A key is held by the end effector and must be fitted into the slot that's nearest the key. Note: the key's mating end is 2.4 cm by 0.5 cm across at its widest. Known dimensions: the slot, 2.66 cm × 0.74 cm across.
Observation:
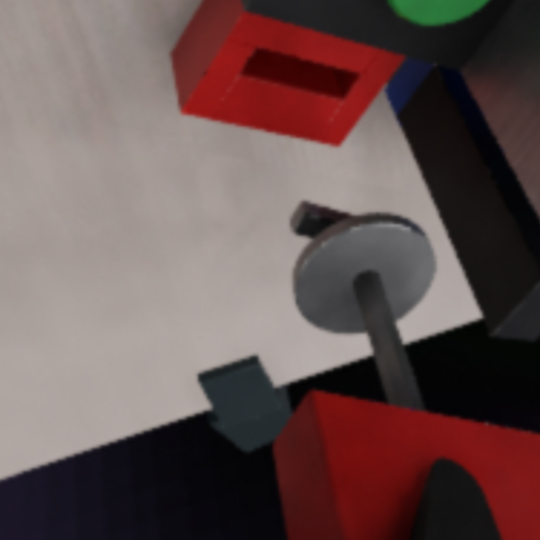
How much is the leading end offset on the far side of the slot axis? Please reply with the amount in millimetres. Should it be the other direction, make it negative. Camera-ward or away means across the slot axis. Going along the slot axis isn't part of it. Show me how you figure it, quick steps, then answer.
Leading end at (346, 219), slot at (302, 74)
Gap along the axis ≈ 33.6 mm
Pushed straight in, it lands at (305, 94)
Its miss has a component of 19.1 px away from the camera
Scale that way ≈ 3.14 px/mm
Offset = 19.1 / 3.14 = 6.1 mm
So: 6.1
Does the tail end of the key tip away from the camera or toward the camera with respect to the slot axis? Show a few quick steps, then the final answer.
If it were straight, the key would be seen about 56° from end-on
It's seen about 46° from end-on
Its tail end leans 56 - 46 = 10° toward the camera, so its leading end points away from the camera
So: Toward
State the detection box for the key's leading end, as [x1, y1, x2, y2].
[288, 195, 402, 242]
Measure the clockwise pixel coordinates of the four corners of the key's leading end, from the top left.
(299, 195), (402, 225), (391, 242), (288, 213)
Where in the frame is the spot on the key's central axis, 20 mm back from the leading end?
(374, 304)
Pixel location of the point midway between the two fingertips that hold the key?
(431, 486)
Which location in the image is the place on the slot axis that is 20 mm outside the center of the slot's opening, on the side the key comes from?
(325, 144)
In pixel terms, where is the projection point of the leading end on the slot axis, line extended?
(343, 200)
